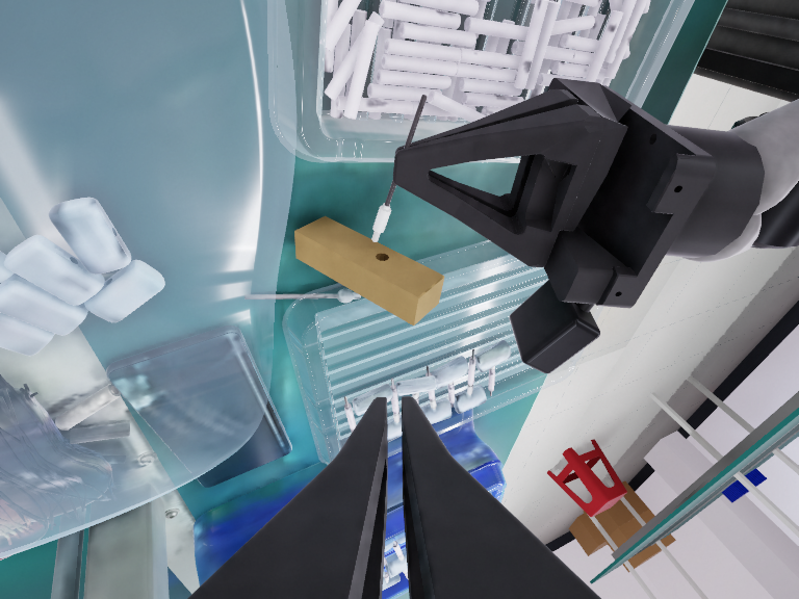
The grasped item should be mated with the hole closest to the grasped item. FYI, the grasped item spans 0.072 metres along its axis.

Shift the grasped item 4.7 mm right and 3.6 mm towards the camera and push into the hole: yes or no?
No. Tilt the grasped item's rear end 12° left, pivoting on its leading end. Then make that move, and slide it straight in.

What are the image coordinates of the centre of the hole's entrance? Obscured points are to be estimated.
(382, 257)

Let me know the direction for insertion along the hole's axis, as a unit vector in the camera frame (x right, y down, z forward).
[-0.11, 0.76, 0.64]

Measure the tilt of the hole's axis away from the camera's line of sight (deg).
56°

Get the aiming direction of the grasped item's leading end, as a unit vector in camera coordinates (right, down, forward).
[-0.32, 0.72, 0.61]

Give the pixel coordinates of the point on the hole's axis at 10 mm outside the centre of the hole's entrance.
(383, 240)

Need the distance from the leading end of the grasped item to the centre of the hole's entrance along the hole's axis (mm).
6.9 mm

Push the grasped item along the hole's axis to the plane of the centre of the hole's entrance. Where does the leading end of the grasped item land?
(373, 252)

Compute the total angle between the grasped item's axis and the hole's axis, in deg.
12°
